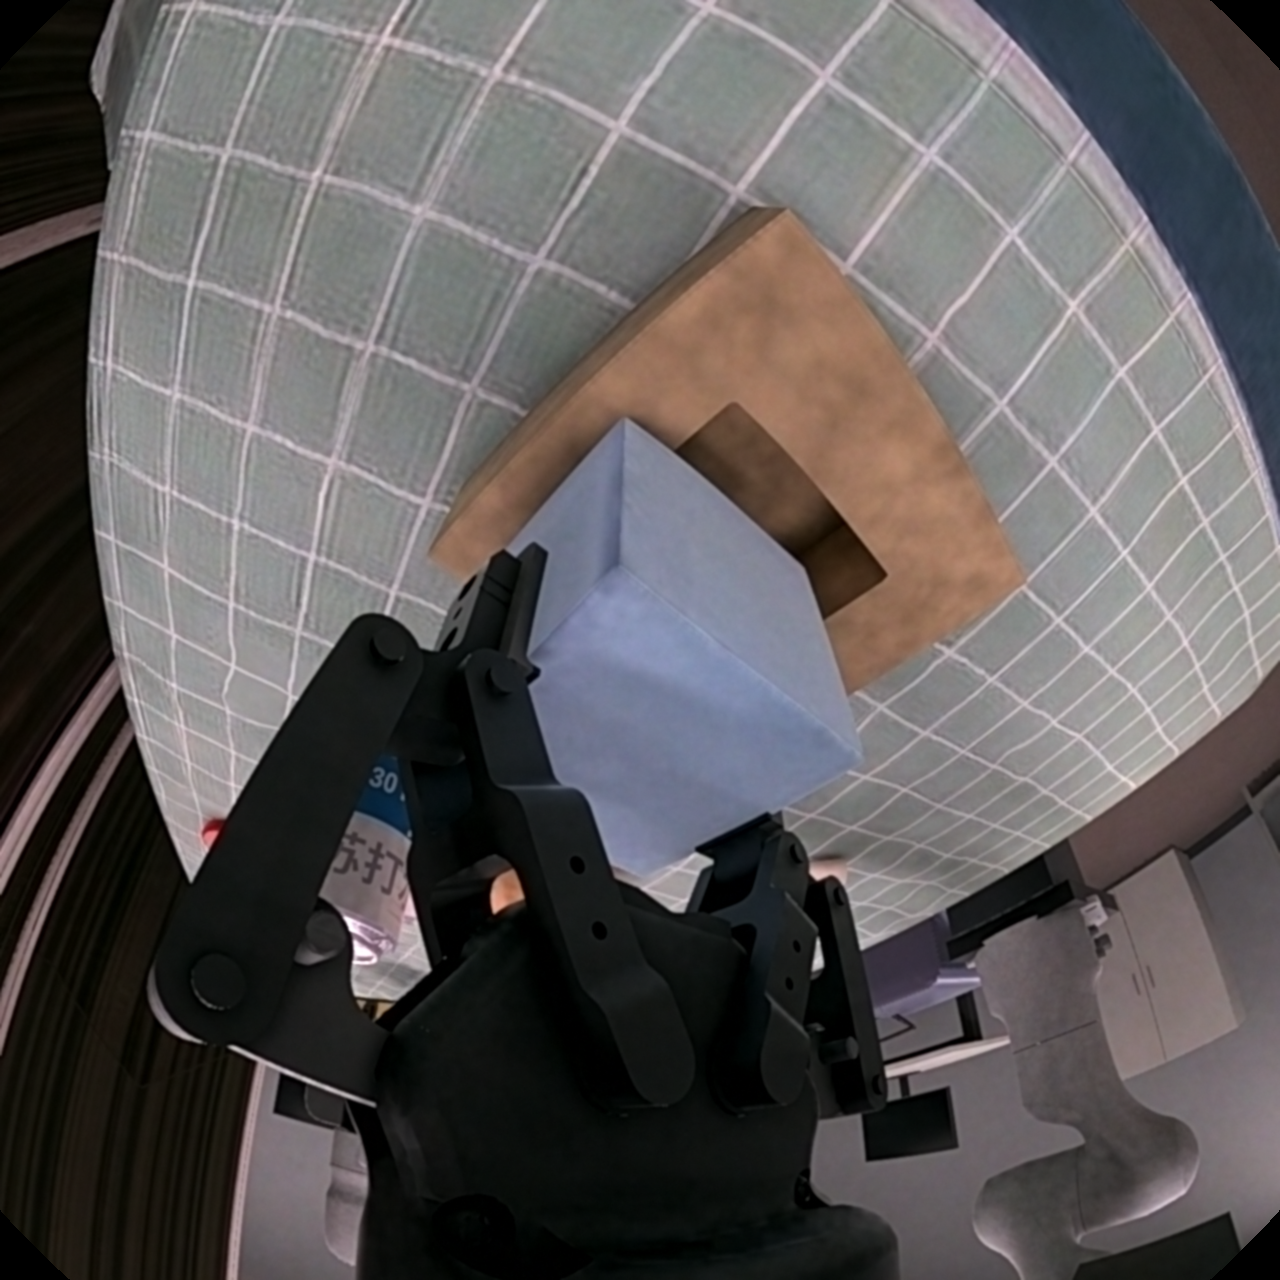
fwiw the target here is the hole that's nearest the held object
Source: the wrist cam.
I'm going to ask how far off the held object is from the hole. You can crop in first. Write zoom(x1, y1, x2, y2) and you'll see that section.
zoom(390, 150, 1130, 890)
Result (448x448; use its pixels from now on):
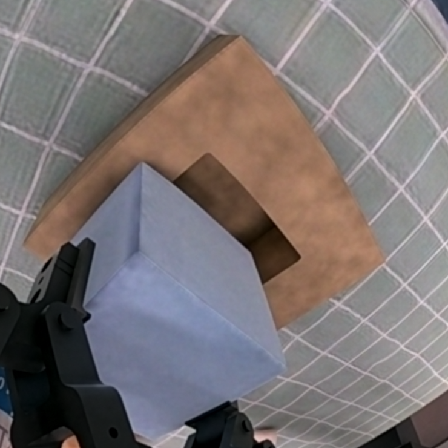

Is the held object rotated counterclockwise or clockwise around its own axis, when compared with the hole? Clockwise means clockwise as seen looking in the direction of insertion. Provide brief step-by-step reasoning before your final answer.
Across its leading end, its midline runs from (89,216) to (197,295)
Matched to the hole, that would run from (92,213) to (194,297)
So it's rolled about 3° counterclockwise
Answer: Counterclockwise

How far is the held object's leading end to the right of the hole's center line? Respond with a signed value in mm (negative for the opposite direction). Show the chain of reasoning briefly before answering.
Leading end at (147,258), hole at (198,257)
Gap along the axis ≈ 1.1 mm
Pushed straight in, it lands at (147,257)
Its miss has a component of 50.4 px left
Scale that way ≈ 2.1 px/mm
Offset = 50.4 / 2.1 = 24.0 mm
Answer: -24.0
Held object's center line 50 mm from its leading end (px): (148,337)
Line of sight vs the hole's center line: 36 deg
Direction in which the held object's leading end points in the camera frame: [-0.01, -0.66, 0.75]
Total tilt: 1 deg
